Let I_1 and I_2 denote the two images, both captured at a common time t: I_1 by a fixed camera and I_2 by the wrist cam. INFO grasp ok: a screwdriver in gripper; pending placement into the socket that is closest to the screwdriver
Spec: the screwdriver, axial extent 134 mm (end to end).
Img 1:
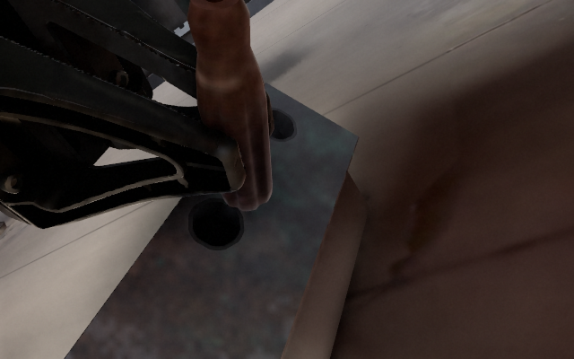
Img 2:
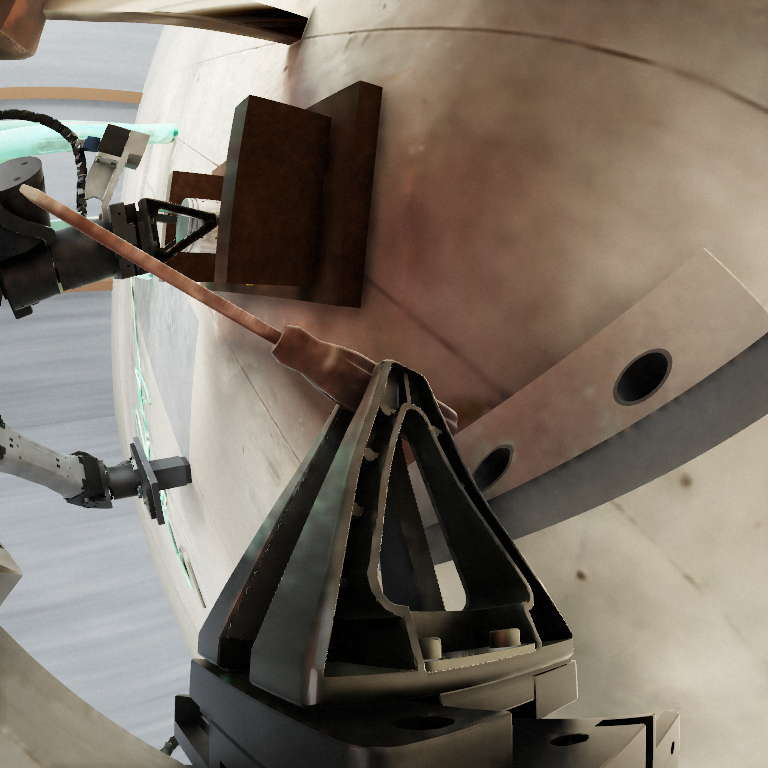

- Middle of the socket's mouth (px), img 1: (216, 223)
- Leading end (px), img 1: (247, 193)
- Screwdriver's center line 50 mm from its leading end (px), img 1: (220, 27)
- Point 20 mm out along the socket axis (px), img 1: (231, 191)
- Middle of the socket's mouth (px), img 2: (491, 468)
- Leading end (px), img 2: (445, 433)
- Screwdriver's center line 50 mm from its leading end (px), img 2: (296, 349)
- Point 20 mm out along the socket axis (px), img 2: (441, 425)
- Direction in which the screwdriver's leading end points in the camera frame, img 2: [0.78, 0.46, 0.42]
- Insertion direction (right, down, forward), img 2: [0.76, 0.64, 0.11]
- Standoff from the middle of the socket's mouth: 0.0156 m
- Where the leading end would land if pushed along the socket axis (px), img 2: (482, 464)
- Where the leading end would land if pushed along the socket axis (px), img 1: (234, 217)
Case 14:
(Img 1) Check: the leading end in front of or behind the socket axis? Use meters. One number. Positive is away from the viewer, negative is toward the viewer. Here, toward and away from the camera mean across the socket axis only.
0.0045
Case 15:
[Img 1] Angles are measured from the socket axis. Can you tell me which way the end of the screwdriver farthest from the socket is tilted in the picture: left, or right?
Left
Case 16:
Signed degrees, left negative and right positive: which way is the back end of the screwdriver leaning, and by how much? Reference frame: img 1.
-20°
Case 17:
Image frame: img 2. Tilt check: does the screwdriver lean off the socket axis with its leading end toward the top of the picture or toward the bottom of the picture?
Up
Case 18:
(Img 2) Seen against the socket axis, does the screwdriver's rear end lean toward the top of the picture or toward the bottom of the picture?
Down
